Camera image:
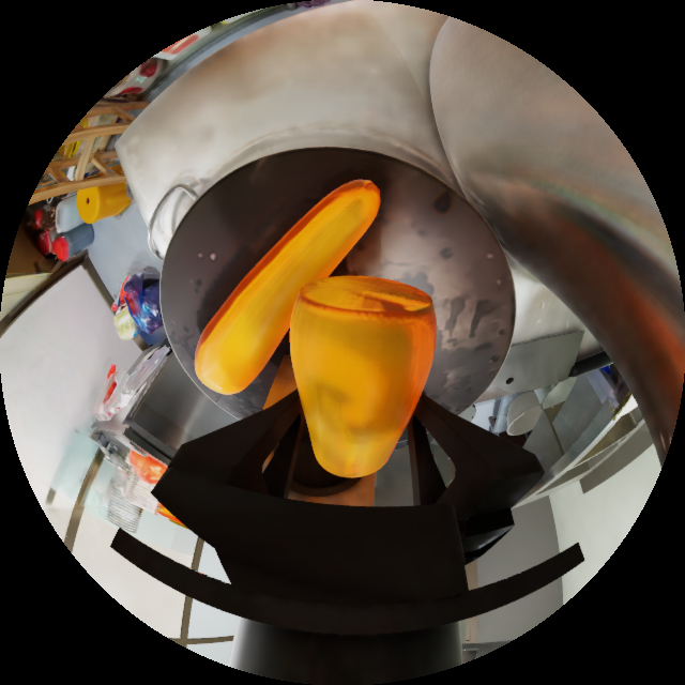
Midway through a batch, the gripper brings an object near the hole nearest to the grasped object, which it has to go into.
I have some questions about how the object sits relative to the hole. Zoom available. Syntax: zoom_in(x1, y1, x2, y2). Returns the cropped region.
zoom_in(170, 250, 470, 550)
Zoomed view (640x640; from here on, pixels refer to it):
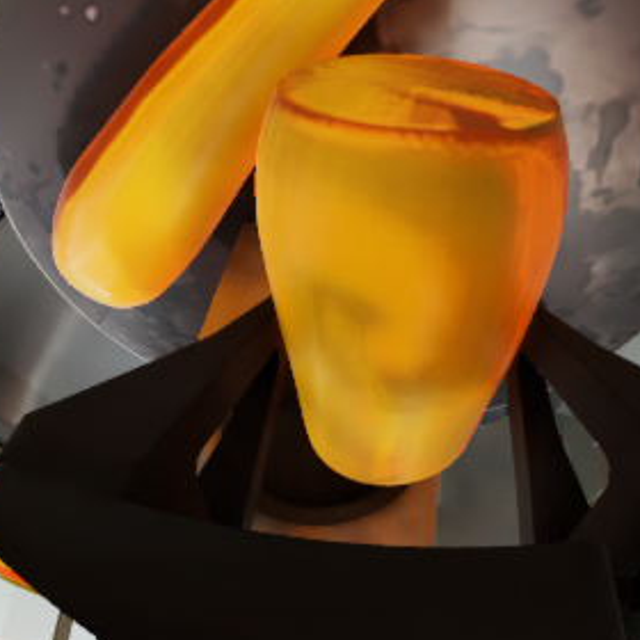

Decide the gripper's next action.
Swing the object's rear end 11° nearer to the camera, pivoting on its leading end. Move the object 19 mm to the left and 1 mm further from the camera. Then push it straight in.

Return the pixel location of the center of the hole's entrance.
(323, 436)

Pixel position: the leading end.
(390, 422)

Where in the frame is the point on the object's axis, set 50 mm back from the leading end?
(405, 285)

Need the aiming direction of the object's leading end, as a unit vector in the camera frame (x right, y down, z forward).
[-0.04, 0.87, 0.49]

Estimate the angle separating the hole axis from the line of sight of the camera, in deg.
23°

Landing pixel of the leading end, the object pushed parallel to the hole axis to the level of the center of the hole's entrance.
(388, 438)

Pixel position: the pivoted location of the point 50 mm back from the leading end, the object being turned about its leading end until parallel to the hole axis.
(402, 319)
